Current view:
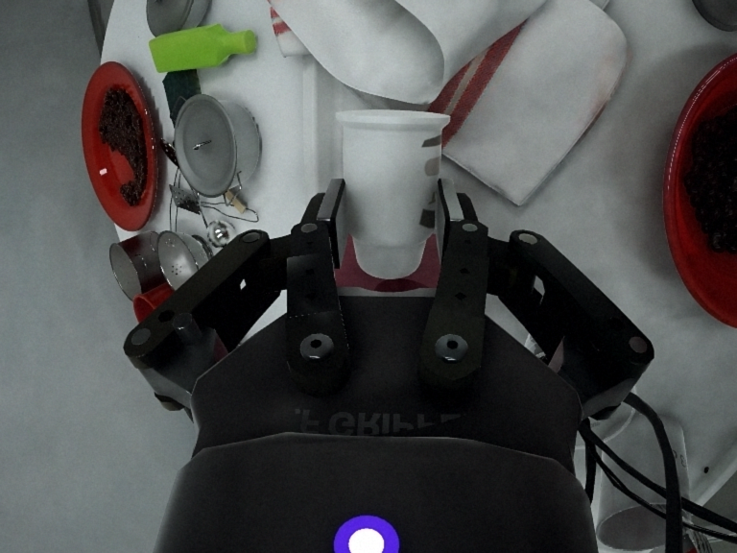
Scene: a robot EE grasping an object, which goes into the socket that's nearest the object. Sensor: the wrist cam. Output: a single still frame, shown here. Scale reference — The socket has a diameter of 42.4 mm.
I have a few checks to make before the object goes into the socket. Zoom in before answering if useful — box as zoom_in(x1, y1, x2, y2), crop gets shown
zoom_in(160, 70, 540, 450)
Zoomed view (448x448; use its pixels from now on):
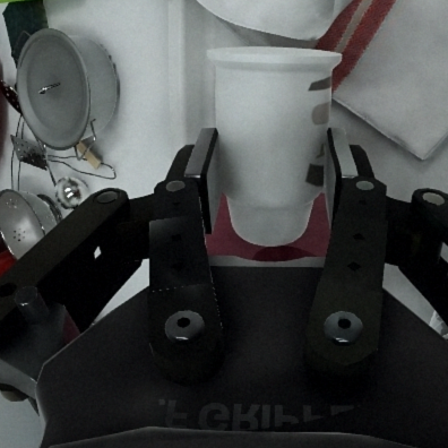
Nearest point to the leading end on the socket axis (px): (313, 227)
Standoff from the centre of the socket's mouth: 25.8 mm
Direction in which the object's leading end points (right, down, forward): [-0.01, 0.88, 0.48]
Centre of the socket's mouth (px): (296, 273)
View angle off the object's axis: 63 deg
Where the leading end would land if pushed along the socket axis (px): (253, 283)
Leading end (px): (269, 234)

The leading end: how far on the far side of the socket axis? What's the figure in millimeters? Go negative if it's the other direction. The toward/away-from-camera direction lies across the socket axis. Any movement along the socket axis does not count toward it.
-17.5

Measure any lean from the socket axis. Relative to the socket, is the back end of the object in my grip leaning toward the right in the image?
No

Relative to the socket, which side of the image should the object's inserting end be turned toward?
Left
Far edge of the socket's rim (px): (303, 249)

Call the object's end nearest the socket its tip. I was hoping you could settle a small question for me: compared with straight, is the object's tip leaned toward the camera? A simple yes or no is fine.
Yes
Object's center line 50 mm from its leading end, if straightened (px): (306, 117)
